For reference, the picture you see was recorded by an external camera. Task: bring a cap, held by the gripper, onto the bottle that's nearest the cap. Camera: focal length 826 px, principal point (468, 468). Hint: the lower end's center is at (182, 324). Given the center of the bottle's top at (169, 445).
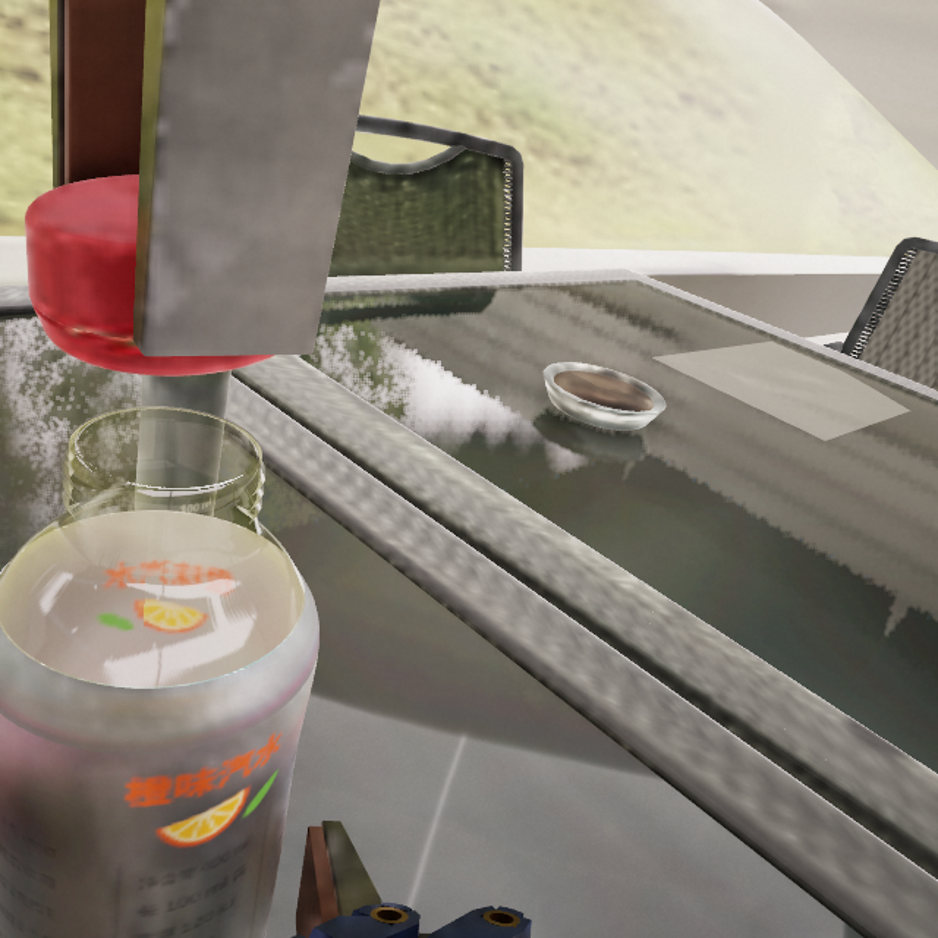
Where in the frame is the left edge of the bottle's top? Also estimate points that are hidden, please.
(68, 438)
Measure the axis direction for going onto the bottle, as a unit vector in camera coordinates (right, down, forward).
[-0.22, 0.87, 0.44]
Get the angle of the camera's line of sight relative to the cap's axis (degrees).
67
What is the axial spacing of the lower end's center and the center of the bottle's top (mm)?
21.5
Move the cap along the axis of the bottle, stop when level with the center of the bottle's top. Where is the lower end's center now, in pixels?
(173, 449)
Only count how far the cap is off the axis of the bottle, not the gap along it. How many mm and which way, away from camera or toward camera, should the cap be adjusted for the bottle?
1.5 mm away from the camera.
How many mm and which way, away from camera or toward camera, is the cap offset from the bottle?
1.5 mm toward the camera.
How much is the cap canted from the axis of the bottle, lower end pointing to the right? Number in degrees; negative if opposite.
8
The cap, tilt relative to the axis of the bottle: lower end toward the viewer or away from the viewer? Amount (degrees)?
4° away
